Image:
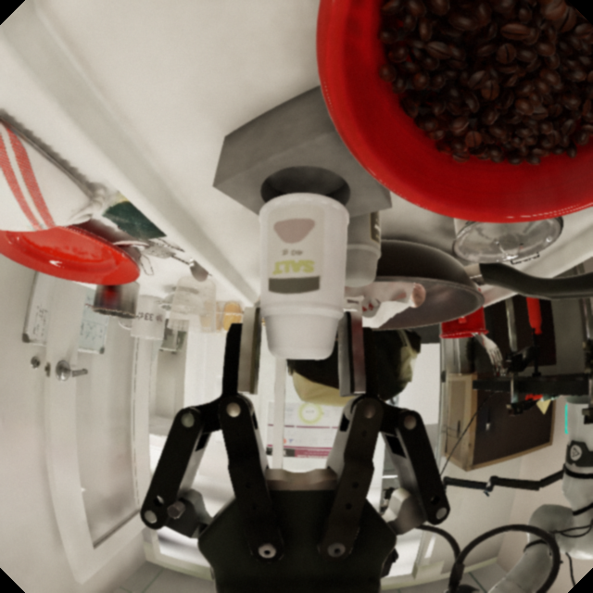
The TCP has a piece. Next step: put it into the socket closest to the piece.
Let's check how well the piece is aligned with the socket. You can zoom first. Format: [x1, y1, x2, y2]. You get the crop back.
[200, 90, 490, 380]
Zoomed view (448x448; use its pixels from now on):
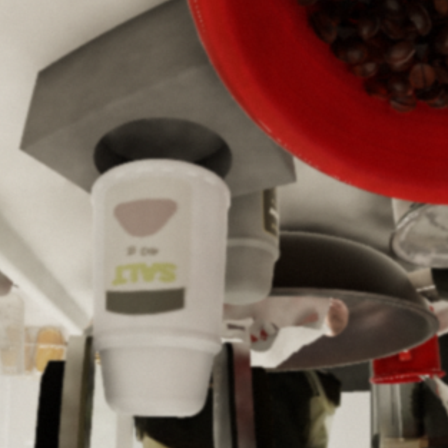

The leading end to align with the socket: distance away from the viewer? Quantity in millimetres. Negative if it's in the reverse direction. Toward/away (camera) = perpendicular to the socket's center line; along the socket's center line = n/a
+0.3

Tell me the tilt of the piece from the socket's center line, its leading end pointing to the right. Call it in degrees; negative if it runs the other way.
0

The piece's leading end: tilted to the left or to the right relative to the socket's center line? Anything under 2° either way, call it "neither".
neither

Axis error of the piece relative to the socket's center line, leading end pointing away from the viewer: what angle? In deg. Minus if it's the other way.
-1

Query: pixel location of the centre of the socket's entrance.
x=162, y=162

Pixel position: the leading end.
x=160, y=197

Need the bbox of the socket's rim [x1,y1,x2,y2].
[93, 117, 231, 197]

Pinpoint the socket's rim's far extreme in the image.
x=161, y=197

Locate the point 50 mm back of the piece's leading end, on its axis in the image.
x=156, y=346

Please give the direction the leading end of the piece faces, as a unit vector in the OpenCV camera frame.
[0.03, -0.97, 0.23]

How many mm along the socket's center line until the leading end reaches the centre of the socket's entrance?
14.6 mm

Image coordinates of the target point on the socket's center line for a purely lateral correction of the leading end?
x=161, y=197

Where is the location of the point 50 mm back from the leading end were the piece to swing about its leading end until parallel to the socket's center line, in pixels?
x=156, y=345

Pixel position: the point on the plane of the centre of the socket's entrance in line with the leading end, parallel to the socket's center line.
x=161, y=161
